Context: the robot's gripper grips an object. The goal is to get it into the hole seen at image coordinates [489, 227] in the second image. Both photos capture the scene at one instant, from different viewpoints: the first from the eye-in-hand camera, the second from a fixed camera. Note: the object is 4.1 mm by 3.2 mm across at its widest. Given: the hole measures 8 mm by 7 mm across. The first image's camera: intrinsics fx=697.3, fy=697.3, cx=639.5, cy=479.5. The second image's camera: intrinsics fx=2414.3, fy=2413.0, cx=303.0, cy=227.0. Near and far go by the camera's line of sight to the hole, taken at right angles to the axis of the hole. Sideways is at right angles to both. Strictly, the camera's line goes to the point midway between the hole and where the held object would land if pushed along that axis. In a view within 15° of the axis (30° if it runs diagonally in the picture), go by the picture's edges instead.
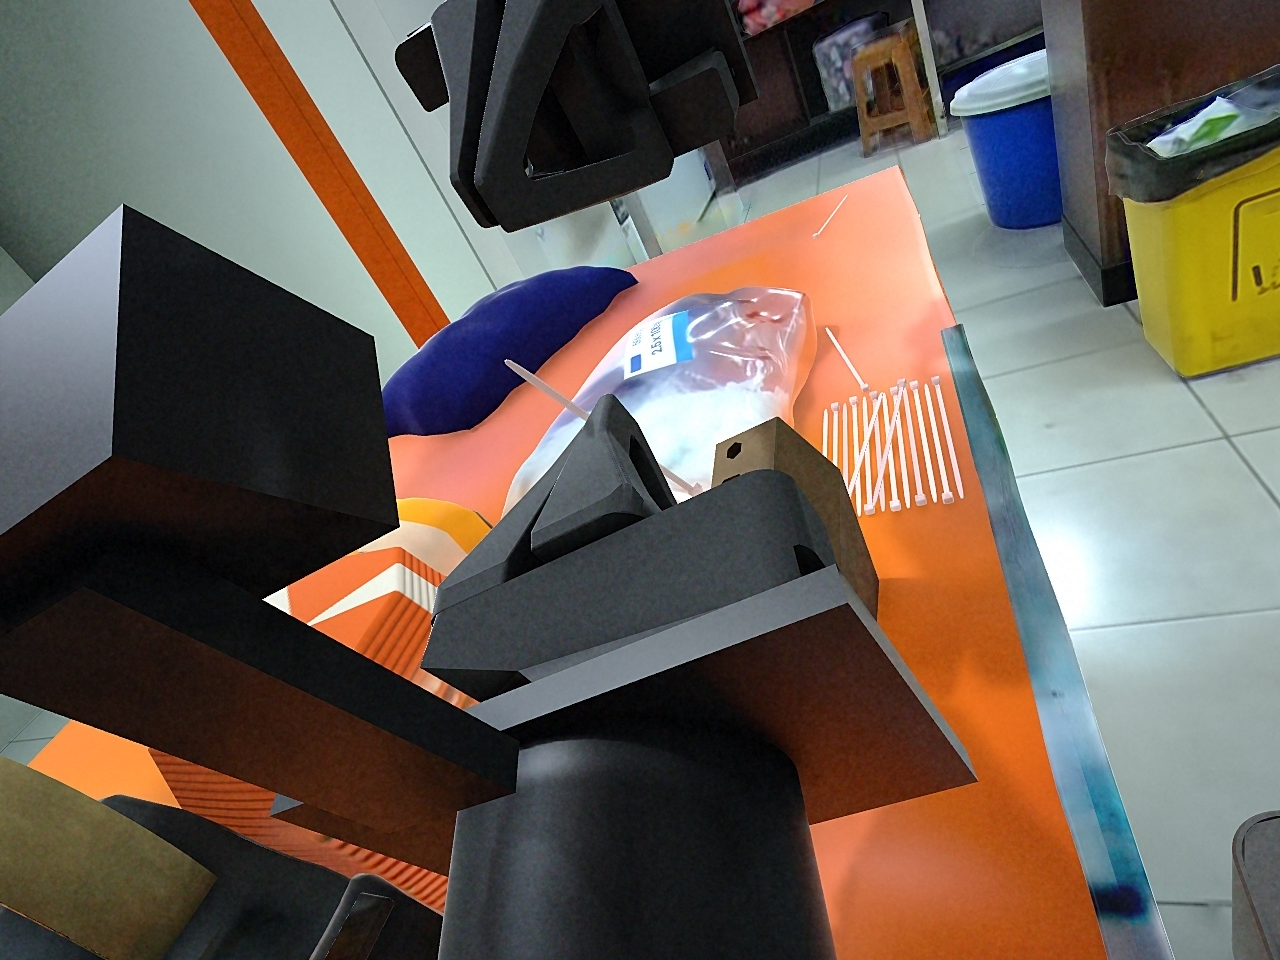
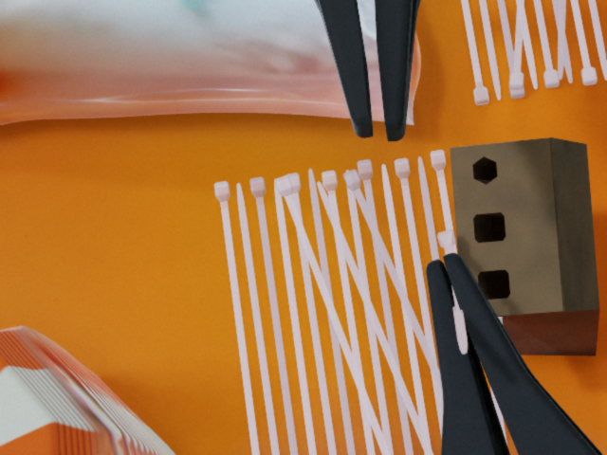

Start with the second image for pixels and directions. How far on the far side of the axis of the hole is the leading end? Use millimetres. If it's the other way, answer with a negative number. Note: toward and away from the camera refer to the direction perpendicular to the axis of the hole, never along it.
9.6

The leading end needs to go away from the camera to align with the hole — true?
No

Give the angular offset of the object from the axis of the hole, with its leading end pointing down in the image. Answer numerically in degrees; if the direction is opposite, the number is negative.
-14

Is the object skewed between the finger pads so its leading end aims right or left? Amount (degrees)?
0 degrees

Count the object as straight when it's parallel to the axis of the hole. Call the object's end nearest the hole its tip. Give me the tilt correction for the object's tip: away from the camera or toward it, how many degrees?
Toward the camera, 20°

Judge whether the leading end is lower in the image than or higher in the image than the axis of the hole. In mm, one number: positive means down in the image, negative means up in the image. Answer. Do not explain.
2.6

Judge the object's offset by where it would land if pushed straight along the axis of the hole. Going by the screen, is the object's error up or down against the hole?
The error is down on the screen.
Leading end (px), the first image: (697,491)
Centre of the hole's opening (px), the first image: (730,485)
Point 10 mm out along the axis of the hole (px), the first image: (710,470)
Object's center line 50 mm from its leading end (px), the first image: (620,437)
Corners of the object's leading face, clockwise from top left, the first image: (691,489), (702,485), (704,493), (693,498)
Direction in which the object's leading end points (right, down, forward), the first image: [0.48, 0.31, 0.82]
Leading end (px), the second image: (446,236)
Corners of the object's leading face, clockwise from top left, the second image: (436,232), (452,228), (456,239), (440,244)
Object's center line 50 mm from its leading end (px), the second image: (453,288)
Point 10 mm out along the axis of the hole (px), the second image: (477,227)
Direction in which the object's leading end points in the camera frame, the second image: [0.02, -0.24, 0.97]
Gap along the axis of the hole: 4.7 mm
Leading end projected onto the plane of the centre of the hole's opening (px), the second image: (452,236)
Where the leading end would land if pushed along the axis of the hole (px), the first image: (707,498)

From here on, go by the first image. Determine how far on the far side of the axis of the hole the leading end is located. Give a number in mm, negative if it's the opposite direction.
6.2

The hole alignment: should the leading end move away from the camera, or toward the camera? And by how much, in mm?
Toward, 6.2 mm
